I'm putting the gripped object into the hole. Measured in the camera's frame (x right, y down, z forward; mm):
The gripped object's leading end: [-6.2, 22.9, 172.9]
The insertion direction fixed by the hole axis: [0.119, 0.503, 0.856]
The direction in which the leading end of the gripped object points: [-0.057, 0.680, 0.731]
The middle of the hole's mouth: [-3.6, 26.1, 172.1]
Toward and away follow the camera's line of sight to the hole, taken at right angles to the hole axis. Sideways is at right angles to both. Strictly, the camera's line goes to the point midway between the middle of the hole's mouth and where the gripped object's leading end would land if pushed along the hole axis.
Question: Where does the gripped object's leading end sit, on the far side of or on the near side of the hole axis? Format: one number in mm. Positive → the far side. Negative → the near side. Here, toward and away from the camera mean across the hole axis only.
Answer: 4
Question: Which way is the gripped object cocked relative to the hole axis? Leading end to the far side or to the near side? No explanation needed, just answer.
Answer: Near side
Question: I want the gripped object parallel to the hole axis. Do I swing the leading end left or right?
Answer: Right
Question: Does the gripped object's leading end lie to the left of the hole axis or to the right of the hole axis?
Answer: Left
